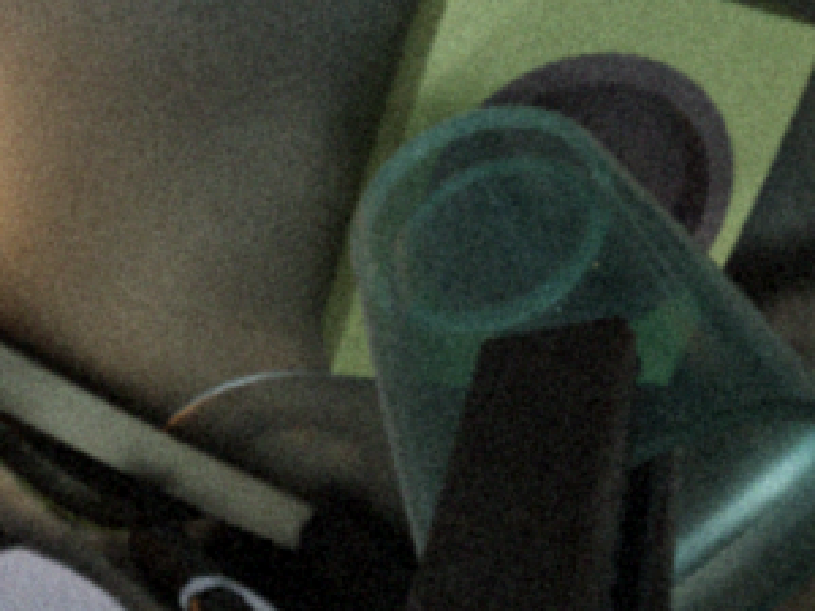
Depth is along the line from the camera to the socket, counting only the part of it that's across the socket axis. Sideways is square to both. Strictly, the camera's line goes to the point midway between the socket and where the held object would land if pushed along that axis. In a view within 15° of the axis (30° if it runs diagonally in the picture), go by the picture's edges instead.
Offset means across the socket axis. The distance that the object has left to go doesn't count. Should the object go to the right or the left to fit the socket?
It should go to the right.
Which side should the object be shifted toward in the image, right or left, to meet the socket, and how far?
Right, 20 mm
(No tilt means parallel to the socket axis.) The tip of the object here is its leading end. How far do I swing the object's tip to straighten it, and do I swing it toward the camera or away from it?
7.7°, away from the camera
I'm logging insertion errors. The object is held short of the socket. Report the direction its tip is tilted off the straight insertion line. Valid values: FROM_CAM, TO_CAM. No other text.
TO_CAM
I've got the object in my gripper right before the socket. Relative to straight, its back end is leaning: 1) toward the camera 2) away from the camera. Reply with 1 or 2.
2
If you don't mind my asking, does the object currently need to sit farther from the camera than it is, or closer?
farther
